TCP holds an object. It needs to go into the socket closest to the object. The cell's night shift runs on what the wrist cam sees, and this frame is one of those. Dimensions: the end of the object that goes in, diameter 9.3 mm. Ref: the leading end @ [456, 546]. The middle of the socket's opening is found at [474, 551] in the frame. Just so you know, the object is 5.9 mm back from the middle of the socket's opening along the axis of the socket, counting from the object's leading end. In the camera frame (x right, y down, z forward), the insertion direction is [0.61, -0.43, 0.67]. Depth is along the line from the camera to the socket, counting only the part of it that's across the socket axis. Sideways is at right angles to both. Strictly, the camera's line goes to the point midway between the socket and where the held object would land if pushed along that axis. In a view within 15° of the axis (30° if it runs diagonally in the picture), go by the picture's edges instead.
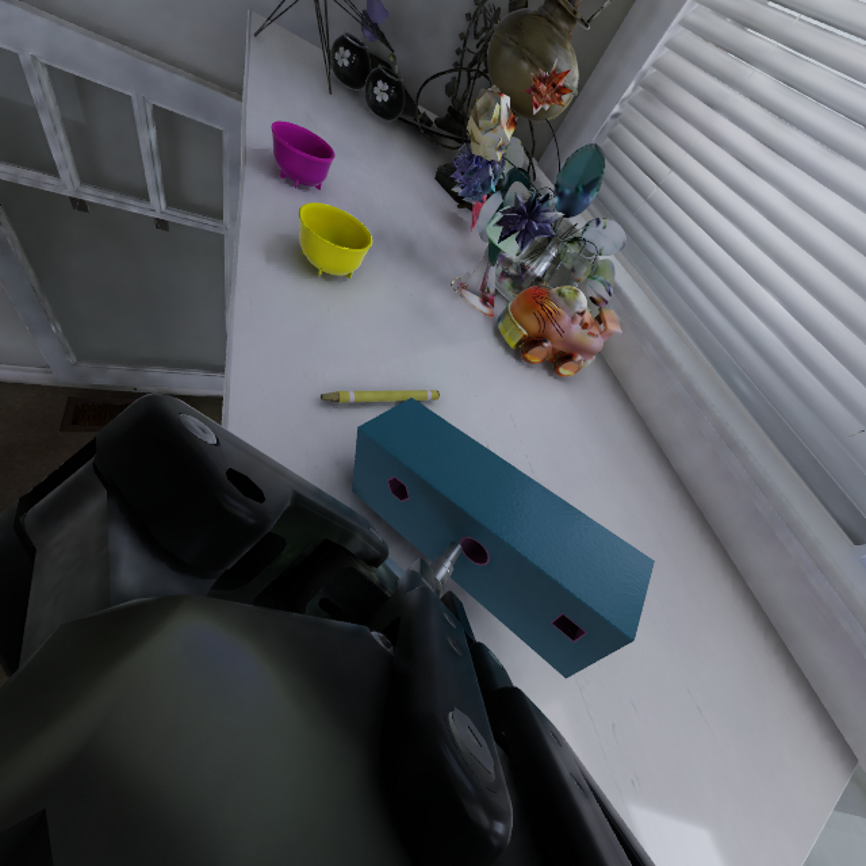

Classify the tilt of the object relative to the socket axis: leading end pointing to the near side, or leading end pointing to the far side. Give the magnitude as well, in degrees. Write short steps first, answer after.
If it were straight, the object would be seen about 57° from end-on
It's seen about 51° from end-on
Its tail end leans 57 - 51 = 6° to the near side, so its leading end points to the far side
So: 6° to the far side

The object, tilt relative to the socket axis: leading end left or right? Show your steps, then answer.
Leading end at [456, 546]
10 mm back along its center line: [445, 562]
If it were straight, that would be at [443, 562]
The difference has a component of 2.4 px right
At about 2.49 px/mm, that's 2.4 / 2.49 = 1.0 mm
Its tail end leans asin(1.0 / 10) = 6° that way, so its leading end points left
So: left

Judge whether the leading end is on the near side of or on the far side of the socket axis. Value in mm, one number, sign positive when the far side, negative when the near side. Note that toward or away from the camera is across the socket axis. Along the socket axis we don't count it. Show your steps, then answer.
Leading end at [456, 546], socket at [474, 551]
Gap along the axis ≈ 5.9 mm
Pushed straight in, it lands at [463, 538]
Its miss has a component of 2.6 px to the near side
Scale that way ≈ 1.27 px/mm
Offset = 2.6 / 1.27 = 2.0 mm
So: -2.0
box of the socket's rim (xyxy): [461, 538, 487, 563]
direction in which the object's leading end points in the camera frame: [0.50, -0.41, 0.76]
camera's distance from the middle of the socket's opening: 16.4 cm
